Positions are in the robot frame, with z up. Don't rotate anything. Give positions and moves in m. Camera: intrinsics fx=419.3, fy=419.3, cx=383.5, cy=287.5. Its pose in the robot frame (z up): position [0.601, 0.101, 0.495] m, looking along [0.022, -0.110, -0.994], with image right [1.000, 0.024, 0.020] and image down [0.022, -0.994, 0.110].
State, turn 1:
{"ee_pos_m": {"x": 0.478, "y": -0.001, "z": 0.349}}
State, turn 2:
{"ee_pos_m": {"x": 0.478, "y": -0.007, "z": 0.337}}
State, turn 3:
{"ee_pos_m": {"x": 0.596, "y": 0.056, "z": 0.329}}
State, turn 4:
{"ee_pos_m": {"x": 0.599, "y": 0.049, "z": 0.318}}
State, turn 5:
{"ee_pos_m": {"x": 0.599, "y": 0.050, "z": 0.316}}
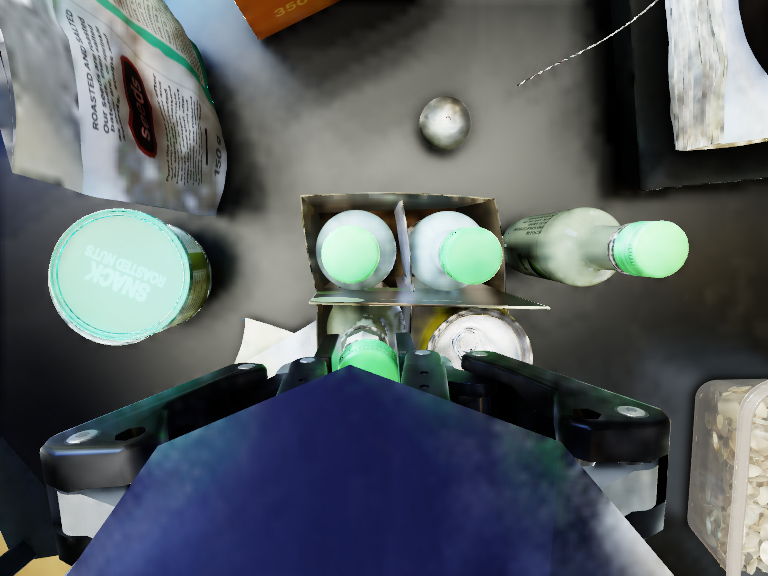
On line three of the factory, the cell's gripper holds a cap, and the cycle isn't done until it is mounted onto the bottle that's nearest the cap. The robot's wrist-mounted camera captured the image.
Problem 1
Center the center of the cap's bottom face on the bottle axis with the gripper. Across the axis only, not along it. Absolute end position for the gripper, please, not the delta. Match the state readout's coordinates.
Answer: {"x": 0.596, "y": 0.050, "z": 0.316}
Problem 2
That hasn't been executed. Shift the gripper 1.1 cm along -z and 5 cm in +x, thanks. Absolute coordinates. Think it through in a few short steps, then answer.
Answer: Now at {"x": 0.599, "y": 0.050, "z": 0.316}
Move by {"x": 0.050, "y": 0.000, "z": -0.011}
x: 0.599 + 0.050 = 0.649
y: 0.050 + 0.000 = 0.050
z: 0.316 - 0.011 = 0.305
Final answer: {"x": 0.649, "y": 0.050, "z": 0.305}
